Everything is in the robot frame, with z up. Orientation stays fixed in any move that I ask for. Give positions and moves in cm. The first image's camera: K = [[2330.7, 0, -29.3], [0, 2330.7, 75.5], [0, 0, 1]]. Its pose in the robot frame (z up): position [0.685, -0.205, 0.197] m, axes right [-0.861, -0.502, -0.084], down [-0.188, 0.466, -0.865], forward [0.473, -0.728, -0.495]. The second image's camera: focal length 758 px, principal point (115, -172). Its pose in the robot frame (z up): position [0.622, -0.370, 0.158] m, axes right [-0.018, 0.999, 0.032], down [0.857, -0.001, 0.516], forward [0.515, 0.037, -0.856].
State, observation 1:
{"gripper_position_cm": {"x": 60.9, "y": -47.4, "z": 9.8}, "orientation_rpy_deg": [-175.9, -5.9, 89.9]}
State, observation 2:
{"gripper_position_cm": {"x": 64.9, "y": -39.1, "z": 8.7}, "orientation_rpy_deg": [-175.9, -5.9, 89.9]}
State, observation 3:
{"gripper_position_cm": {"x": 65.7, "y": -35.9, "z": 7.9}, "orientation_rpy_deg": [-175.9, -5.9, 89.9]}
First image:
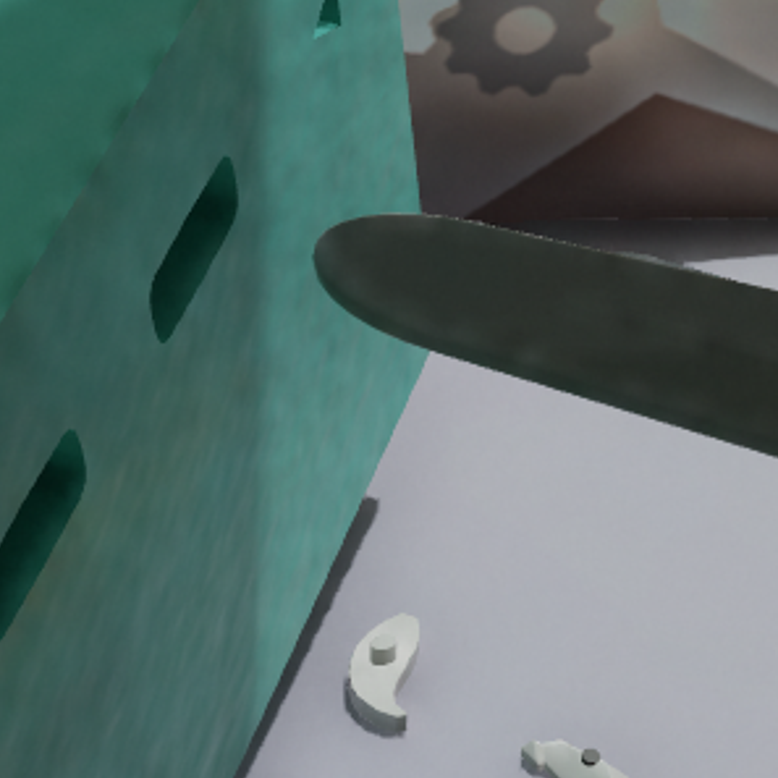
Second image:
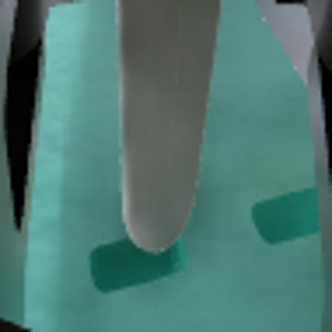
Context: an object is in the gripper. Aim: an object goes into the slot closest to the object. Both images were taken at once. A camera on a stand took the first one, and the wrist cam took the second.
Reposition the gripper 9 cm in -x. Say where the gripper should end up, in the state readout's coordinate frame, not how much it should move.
{"x": 56.7, "y": -35.9, "z": 7.9}
